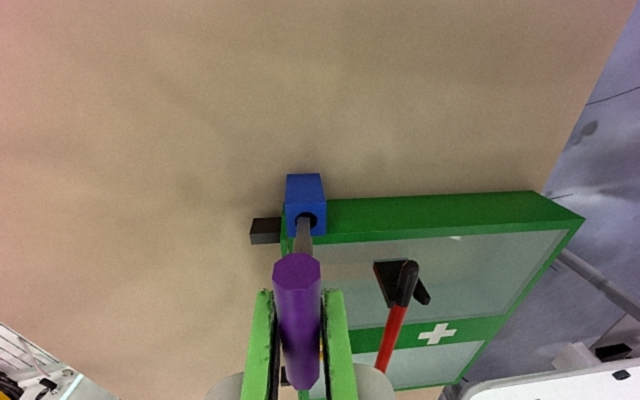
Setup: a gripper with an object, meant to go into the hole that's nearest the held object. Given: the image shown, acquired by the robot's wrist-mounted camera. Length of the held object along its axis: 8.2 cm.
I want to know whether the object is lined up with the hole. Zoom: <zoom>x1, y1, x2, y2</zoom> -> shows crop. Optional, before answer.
<zoom>270, 180, 370, 280</zoom>
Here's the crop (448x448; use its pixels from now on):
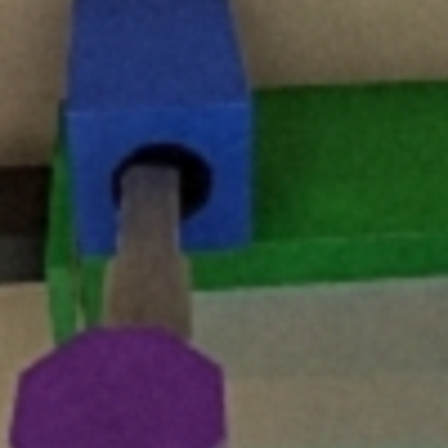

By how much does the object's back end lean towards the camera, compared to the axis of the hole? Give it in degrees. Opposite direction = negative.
1

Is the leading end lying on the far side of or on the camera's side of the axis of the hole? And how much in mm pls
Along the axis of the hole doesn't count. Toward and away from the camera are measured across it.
3.0 mm to the camera's side

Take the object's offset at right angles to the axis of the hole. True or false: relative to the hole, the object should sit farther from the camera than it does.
True

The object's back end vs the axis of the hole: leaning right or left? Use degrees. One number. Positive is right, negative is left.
-3

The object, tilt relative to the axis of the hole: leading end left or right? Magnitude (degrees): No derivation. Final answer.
3° right
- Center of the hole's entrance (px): x=162, y=184
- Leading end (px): x=151, y=179
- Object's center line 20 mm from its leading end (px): x=149, y=266
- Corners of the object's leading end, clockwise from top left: x=127, y=161, x=174, y=160, x=175, y=197, x=129, y=198
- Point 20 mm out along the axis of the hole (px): x=168, y=271
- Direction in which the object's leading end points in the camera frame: [-0.05, -0.51, 0.86]
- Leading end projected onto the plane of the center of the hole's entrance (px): x=151, y=170
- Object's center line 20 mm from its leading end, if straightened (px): x=156, y=268
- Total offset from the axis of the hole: 3.4 mm
